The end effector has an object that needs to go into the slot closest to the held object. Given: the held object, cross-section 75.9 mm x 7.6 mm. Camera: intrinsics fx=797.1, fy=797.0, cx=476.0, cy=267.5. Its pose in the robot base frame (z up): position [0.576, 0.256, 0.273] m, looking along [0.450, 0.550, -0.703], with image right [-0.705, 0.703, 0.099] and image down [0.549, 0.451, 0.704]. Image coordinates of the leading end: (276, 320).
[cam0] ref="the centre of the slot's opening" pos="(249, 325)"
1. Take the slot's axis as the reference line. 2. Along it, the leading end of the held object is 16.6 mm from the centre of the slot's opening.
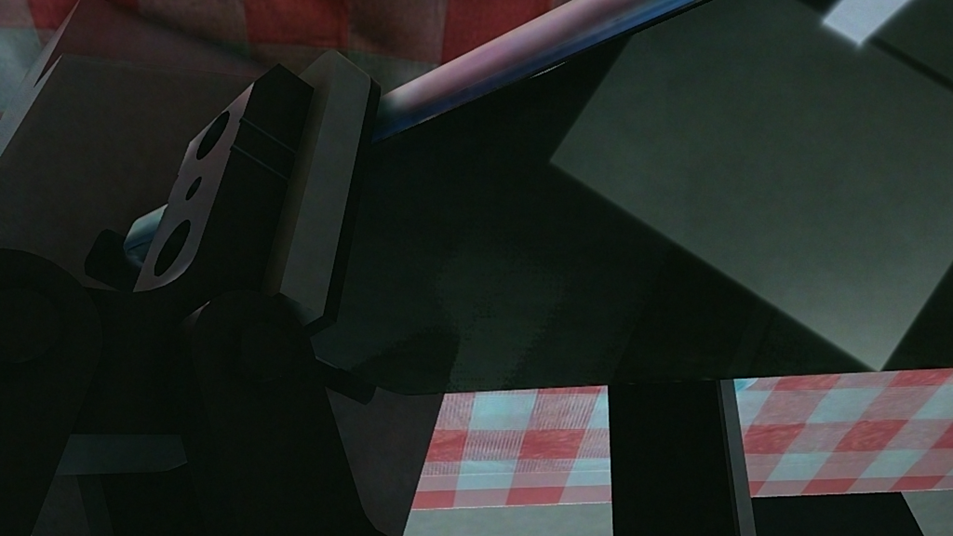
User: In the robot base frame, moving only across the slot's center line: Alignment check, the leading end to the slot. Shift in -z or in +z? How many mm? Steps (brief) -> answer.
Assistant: Move down in the image ≈ 0.1 mm, along [0.40, 0.56, 0.72]
Move away from the camera ≈ 1.5 mm, along [-0.27, 0.83, -0.49]
z: 0.1 × 0.72 + 1.5 × -0.49 = -0.7 mm
Answer: -z, 0.7 mm
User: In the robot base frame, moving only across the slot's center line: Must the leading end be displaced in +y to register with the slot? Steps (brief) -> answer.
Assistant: Move down in the image ≈ 0.1 mm, along [0.40, 0.56, 0.72]
Move away from the camera ≈ 1.5 mm, along [-0.27, 0.83, -0.49]
y: 0.1 × 0.56 + 1.5 × 0.83 = 1.3 mm
Answer: yes
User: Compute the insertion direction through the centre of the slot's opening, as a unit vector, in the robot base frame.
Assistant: [0.87, 0.00, -0.49]
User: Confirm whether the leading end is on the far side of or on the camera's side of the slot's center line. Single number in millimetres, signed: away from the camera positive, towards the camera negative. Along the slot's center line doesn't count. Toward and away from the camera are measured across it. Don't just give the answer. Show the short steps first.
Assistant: Leading end at (276, 320), slot at (249, 325)
Gap along the axis ≈ 16.6 mm
Pushed straight in, it lands at (243, 326)
Its miss has a component of 6.0 px towards the camera
Scale that way ≈ 3.87 px/mm
Offset = 6.0 / 3.87 = 1.6 mm
Answer: -1.6
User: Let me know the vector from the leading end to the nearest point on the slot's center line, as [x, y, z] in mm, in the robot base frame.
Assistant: [-0.4, 1.3, -0.7]
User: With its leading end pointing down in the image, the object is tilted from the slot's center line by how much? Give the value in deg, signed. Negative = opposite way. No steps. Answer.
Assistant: 1
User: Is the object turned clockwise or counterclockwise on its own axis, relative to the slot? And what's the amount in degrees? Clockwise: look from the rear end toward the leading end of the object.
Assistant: 0 deg
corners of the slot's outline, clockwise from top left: (103, 225), (382, 367), (369, 407), (79, 271)
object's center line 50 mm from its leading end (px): (409, 293)
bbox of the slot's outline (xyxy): [79, 225, 382, 407]
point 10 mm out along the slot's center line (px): (269, 322)
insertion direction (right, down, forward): [-0.66, 0.14, 0.74]
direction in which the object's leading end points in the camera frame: [-0.66, 0.15, 0.73]
